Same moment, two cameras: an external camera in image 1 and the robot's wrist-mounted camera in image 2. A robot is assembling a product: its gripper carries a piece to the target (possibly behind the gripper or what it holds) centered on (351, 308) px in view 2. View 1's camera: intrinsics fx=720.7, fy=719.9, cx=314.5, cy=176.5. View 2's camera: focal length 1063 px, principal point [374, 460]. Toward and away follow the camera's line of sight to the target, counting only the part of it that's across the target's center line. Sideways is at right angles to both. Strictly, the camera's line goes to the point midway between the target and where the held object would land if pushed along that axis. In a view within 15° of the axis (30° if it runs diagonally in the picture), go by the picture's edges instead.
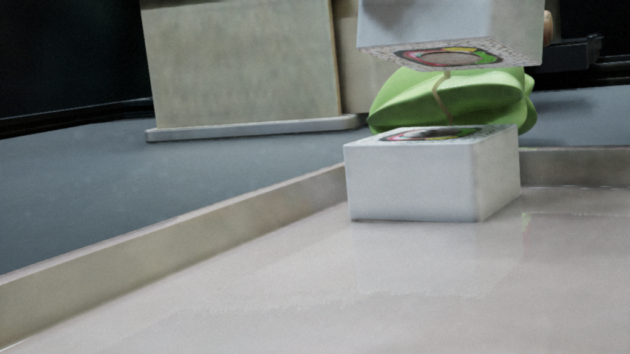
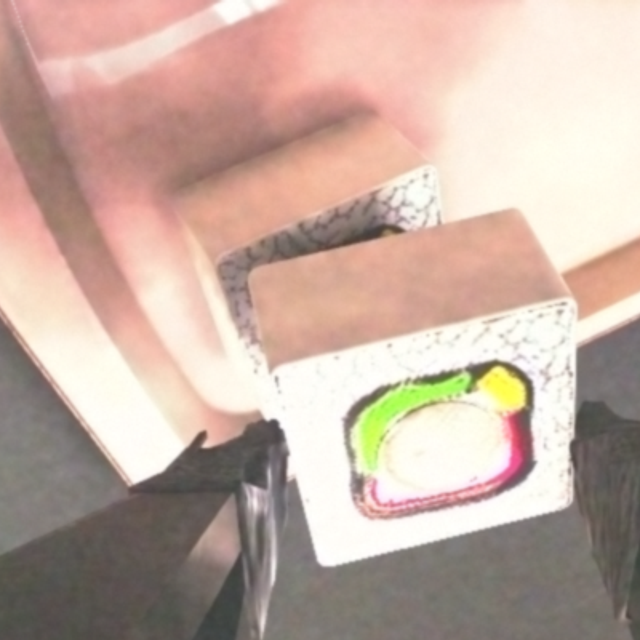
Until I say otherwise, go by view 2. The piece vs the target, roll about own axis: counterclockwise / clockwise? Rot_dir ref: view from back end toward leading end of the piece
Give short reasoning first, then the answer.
Across its leading end, its midline runs from [271, 375] to [525, 315]
Matched to the target, that would run from [273, 381] to [524, 309]
So it's rolled about 3° clockwise
Answer: clockwise
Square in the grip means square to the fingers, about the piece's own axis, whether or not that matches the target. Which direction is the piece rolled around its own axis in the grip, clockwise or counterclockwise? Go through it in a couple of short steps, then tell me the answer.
Across its leading end, its midline runs from [271, 375] to [525, 315]
Square in the fingers, that would run from [269, 364] to [524, 326]
So it's rolled about 6° counterclockwise
Answer: counterclockwise
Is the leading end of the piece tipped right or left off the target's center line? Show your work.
Leading end at [399, 345]
20 mm back along its center line: [435, 440]
If it were straight, that would be at [469, 430]
The difference has a component of 32.6 px left
At about 7.81 px/mm, that's 32.6 / 7.81 = 4.2 mm
Its back end leans asin(4.2 / 20) = 12° that way, so its leading end points right
Answer: right
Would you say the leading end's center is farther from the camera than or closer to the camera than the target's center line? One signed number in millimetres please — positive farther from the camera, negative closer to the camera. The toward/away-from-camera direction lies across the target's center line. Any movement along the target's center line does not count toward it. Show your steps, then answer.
View 2: leading end at [399, 345], target at [351, 308]
View 1: leading end at [450, 59], target at [431, 132]
Let g be the gap along the axis, d the offset away from view 2's camera, and s the offset to the right in view 2
s ≈ 2.1 mm
In view 2 it looks 8.2 mm out along the axis: 0.67 g + 0.74 d - 0.01 s = 8.2
In view 1 it looks 18.8 mm out along the axis: 0.99 g + 0.01 d - 0.11 s = 18.8
Solving: g = 19.3 mm, d = -6.4 mm
Answer: -6.4
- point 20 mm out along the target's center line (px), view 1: [426, 58]
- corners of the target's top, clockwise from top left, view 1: [339, 143], [399, 125], [519, 121], [474, 140]
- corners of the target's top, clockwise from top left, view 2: [211, 260], [439, 161], [465, 346], [273, 437]
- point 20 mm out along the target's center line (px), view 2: [409, 381]
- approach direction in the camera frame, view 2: [-0.44, -0.62, 0.65]
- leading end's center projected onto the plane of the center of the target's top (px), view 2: [342, 275]
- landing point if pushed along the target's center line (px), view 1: [455, 131]
